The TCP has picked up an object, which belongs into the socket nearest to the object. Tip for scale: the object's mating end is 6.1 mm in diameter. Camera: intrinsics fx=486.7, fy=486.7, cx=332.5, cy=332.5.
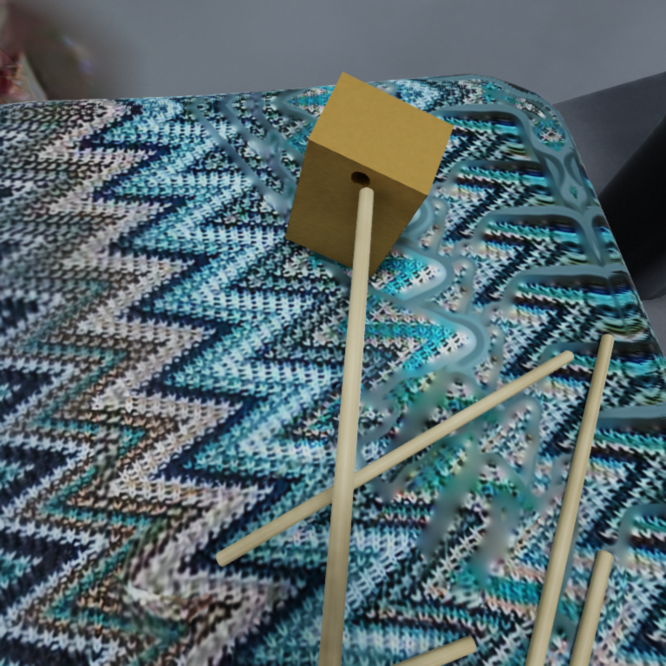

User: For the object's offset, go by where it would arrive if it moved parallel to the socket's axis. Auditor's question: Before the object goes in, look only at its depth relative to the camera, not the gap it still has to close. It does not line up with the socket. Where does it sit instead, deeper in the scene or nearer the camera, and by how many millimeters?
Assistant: Deeper in the scene, 1 mm
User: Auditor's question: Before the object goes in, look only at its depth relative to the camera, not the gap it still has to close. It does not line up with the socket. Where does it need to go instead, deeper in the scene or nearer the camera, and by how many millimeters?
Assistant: Nearer the camera, 1 mm
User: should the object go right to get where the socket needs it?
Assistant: no
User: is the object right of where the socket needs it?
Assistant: yes
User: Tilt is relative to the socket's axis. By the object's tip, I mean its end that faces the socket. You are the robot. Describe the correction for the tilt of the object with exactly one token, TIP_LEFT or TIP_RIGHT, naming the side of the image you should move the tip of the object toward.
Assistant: TIP_RIGHT
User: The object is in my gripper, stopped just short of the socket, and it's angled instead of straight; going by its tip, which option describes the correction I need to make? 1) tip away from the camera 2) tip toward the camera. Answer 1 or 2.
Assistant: 2
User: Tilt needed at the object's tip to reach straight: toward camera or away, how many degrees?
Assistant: Toward, 4°
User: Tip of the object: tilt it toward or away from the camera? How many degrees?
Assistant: Toward, 4°
